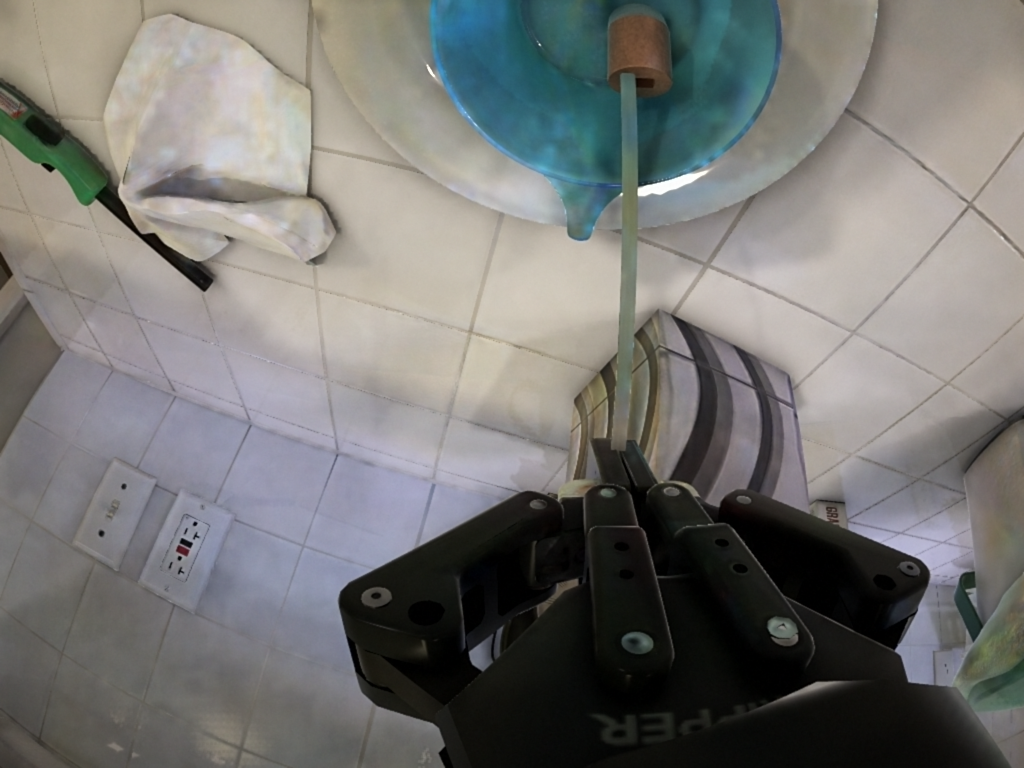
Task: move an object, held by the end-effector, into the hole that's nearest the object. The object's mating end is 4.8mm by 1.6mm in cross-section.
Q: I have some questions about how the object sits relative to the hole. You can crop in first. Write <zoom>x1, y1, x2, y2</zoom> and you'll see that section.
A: <zoom>560, 50, 680, 170</zoom>
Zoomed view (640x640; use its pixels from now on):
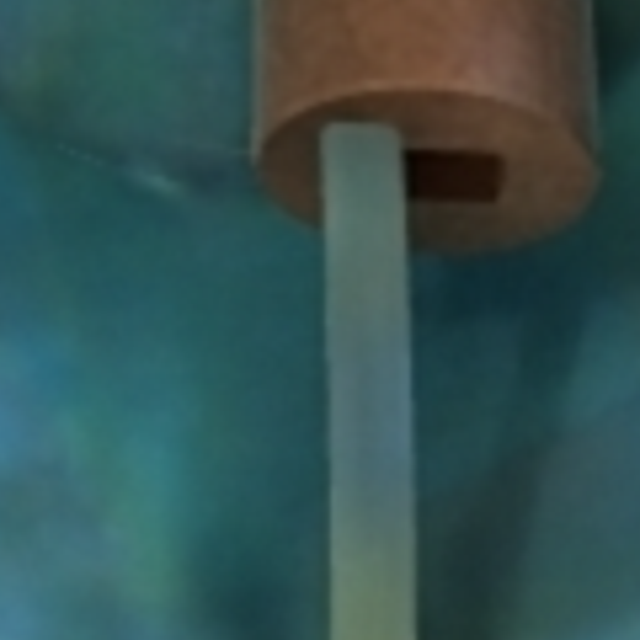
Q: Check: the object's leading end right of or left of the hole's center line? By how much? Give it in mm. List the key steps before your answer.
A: Leading end at [361, 127], hole at [426, 175]
Gap along the axis ≈ 0.7 mm
Pushed straight in, it lands at [361, 118]
Its miss has a component of 64.7 px left
Scale that way ≈ 16.62 px/mm
Offset = 64.7 / 16.62 = 3.9 mm
So: Left, 3.9 mm
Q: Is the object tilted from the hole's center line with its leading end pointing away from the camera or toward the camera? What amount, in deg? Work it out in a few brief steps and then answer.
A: If it were straight, the object would be seen about 58° from end-on
It's seen about 65° from end-on
Its tail end leans 65 - 58 = 7° away from the camera, so its leading end points toward the camera
So: Toward, 7 deg
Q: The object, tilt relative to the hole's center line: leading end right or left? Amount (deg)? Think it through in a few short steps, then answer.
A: Leading end at [361, 127]
20 mm back along its center line: [367, 432]
If it were straight, that would be at [361, 416]
The difference has a component of 5.4 px right
At about 17.48 px/mm, that's 5.4 / 17.48 = 0.3 mm
Its tail end leans asin(0.3 / 20) = 1° that way, so its leading end points left
So: Left, 1 deg
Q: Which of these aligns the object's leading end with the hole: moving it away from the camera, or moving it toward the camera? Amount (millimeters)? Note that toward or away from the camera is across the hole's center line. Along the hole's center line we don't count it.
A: Away, 6.6 mm
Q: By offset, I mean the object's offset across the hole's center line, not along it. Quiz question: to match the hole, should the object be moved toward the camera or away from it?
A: Away from it
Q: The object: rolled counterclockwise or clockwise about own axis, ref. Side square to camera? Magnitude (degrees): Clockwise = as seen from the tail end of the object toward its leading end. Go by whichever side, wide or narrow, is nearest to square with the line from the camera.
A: Can't tell exactly from this view: probably between 32 deg clockwise and 1 deg clockwise. I'd look again from closer, or from another side.
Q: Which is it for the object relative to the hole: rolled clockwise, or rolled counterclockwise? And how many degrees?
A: Can't tell exactly from this view: somewhere between 20 deg clockwise and 11 deg counterclockwise. A closer look or another angle would help.
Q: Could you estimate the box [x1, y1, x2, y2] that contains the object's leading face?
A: [321, 121, 401, 133]
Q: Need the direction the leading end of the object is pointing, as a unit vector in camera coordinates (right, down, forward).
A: [0.02, -0.98, -0.20]
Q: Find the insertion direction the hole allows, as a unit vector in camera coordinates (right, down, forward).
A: [0.07, -0.99, -0.08]
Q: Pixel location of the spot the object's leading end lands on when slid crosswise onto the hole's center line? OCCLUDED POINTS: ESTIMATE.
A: [426, 184]
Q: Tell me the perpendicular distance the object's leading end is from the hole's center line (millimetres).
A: 7.7 mm
